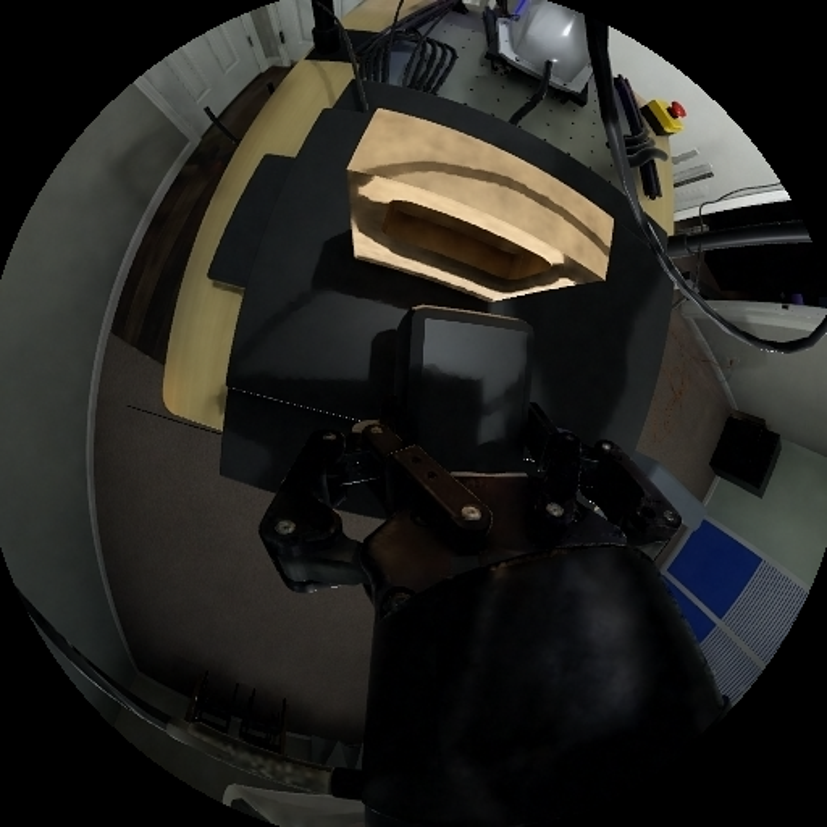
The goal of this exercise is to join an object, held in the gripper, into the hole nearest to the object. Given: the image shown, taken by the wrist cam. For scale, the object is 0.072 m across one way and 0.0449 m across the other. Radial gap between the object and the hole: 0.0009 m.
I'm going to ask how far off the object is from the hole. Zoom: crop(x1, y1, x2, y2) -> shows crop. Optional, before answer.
crop(260, 160, 640, 540)
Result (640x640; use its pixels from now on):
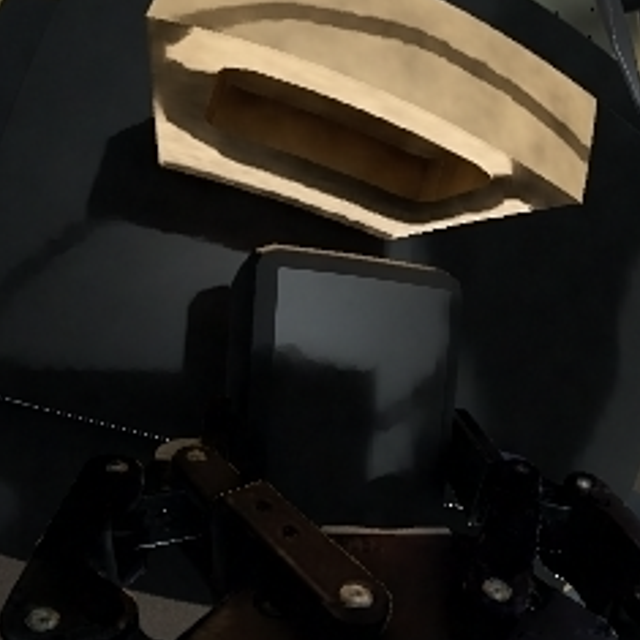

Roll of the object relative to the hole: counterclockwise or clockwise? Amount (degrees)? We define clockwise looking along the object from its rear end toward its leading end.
0.2 degrees clockwise

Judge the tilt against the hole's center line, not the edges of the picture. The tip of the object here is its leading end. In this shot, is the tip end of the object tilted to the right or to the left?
It's tilted to the left.

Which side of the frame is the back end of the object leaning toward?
Right

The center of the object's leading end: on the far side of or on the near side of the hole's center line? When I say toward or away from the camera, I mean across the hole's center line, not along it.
far side

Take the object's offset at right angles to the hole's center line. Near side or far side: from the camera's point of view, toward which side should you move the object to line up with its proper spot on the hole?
Near side

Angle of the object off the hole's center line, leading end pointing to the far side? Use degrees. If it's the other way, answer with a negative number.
+2.9

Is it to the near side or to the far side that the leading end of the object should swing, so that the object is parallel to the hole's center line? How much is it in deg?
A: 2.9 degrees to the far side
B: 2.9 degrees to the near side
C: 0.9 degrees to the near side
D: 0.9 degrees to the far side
B

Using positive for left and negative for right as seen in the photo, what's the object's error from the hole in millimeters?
-11 mm

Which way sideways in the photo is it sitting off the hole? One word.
right
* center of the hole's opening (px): (341, 142)
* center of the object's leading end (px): (345, 263)
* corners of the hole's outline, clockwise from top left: (215, 59), (505, 180), (421, 205), (202, 126)
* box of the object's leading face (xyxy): [244, 240, 454, 281]
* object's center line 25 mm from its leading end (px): (341, 336)
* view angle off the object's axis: 78.7 degrees
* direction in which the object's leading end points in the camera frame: [0.06, -0.99, -0.14]
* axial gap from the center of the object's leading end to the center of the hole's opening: 26 mm
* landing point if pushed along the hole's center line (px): (366, 194)
